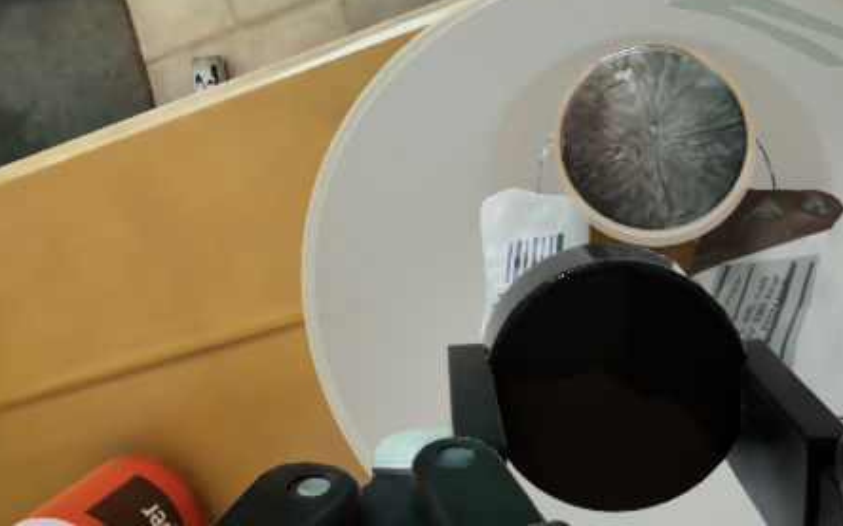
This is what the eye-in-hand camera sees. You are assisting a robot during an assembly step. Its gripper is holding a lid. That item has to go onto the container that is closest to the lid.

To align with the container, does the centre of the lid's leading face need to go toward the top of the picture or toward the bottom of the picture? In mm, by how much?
up, 35.6 mm
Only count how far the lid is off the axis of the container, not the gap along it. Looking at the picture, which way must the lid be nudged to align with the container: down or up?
Up
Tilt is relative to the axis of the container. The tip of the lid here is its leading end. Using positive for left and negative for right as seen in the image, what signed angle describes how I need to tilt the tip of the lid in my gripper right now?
-14°
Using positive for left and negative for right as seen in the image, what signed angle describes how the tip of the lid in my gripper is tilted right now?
14°
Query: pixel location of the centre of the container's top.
x=651, y=142
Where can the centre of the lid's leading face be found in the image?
x=603, y=362
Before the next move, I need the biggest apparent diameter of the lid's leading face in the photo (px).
249 px
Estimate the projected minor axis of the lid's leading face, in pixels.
234 px
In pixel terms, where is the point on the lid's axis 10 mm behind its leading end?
x=614, y=384
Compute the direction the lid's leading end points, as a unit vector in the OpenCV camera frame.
[0.02, -0.14, 0.99]
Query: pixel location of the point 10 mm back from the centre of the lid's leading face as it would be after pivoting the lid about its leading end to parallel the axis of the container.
x=600, y=382
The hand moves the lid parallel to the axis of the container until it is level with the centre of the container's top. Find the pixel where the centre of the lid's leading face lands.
x=611, y=298
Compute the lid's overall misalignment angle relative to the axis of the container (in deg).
14°
